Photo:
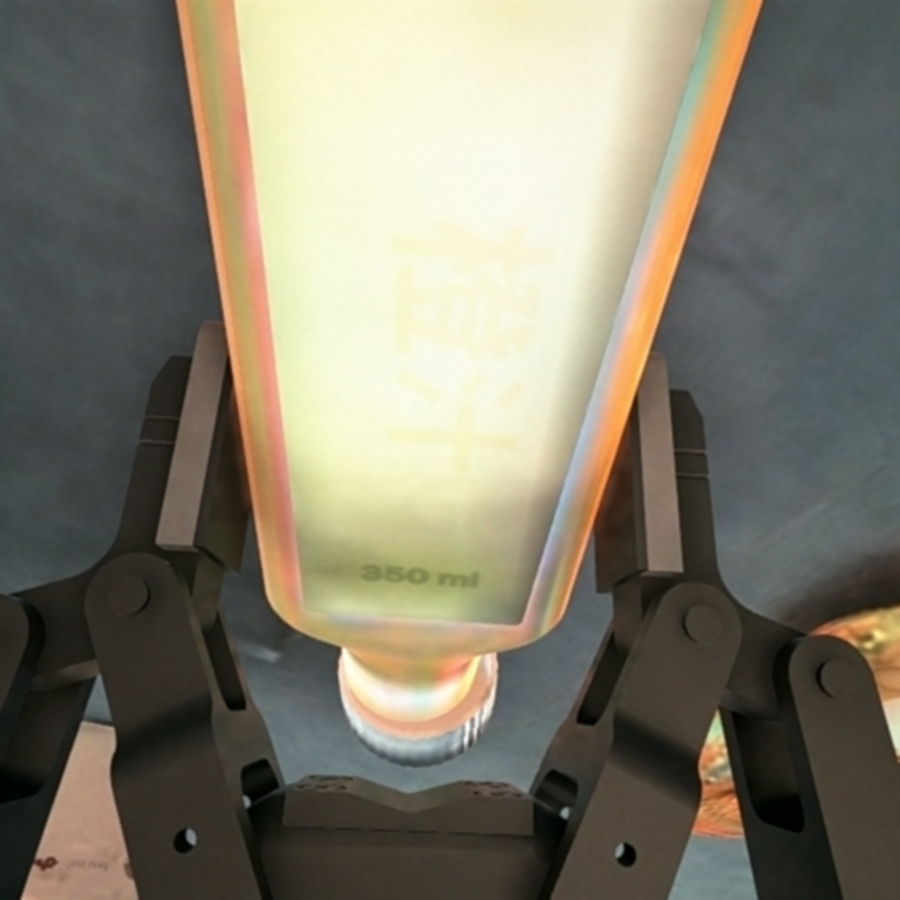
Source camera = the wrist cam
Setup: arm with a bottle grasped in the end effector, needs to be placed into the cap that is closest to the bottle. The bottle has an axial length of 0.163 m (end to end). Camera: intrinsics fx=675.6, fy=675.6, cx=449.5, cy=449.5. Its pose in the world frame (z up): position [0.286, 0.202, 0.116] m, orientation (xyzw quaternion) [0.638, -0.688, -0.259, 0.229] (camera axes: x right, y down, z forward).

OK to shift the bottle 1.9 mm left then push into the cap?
Not yet. That move goes the wrong way. Tilt the bottle's tail end 3° left, pivoting on its leading end. Shift the bottle 1.9 mm right. Then push it straight in.
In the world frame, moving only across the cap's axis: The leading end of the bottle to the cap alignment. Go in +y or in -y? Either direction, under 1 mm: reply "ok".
-y
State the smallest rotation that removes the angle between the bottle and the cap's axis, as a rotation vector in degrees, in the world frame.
[0, 0, 4]
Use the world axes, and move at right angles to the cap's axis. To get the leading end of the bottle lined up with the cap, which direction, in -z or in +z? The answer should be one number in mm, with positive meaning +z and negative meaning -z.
-0.2
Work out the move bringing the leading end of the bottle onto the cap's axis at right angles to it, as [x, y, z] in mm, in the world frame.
[-0.2, -1.8, -0.2]
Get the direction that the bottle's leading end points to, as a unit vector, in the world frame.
[-0.99, 0.16, -0.01]
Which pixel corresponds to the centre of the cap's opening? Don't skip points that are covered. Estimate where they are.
[418, 661]
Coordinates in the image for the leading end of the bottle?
[410, 659]
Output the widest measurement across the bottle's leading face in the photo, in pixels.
131 px
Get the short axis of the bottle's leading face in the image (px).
116 px
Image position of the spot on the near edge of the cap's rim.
[419, 732]
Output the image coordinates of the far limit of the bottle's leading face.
[410, 605]
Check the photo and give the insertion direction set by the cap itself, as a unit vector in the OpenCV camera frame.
[-0.02, 0.76, 0.65]
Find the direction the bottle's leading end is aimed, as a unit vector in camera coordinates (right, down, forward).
[-0.08, 0.75, 0.65]
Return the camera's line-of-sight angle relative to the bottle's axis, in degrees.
32°
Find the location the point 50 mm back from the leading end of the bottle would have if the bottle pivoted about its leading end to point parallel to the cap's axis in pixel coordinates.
[407, 523]
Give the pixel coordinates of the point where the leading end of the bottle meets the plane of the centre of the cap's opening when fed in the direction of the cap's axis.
[410, 662]
